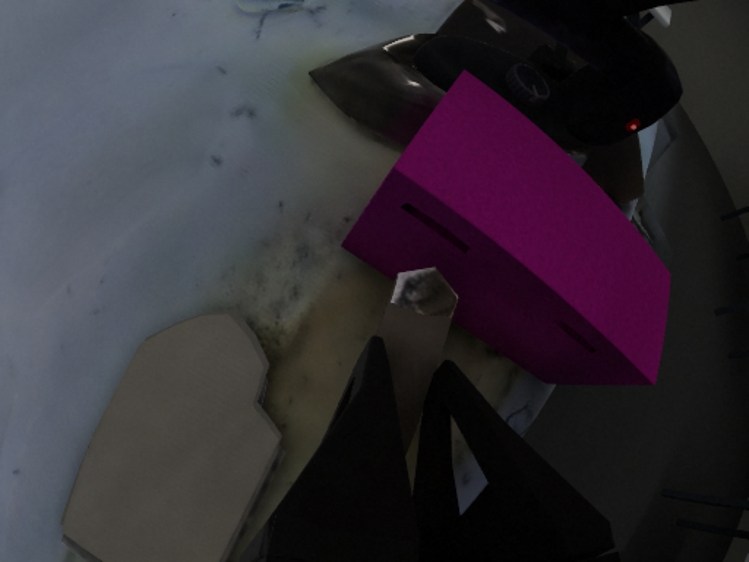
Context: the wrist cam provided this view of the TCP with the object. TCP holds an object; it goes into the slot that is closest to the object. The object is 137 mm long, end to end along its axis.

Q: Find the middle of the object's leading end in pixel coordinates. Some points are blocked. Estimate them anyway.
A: (434, 267)
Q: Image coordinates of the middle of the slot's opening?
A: (437, 228)
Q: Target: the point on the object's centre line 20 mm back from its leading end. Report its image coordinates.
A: (417, 320)
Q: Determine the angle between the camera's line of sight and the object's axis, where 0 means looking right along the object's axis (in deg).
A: 75.3
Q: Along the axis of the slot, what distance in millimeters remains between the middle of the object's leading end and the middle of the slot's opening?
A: 6 mm
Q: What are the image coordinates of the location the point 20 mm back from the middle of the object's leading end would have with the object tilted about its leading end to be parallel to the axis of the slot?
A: (409, 314)
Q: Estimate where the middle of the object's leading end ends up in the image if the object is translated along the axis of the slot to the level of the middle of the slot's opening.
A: (440, 254)
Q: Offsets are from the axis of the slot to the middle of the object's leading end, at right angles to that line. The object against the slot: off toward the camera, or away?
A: away
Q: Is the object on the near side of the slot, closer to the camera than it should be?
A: No
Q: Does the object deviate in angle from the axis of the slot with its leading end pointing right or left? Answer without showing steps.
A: left
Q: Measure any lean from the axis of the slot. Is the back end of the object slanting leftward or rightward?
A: It slants rightward.
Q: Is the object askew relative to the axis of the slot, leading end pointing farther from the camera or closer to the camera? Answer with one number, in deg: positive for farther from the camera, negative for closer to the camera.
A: -10.7
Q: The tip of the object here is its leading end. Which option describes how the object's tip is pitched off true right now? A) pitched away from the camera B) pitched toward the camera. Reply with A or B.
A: B
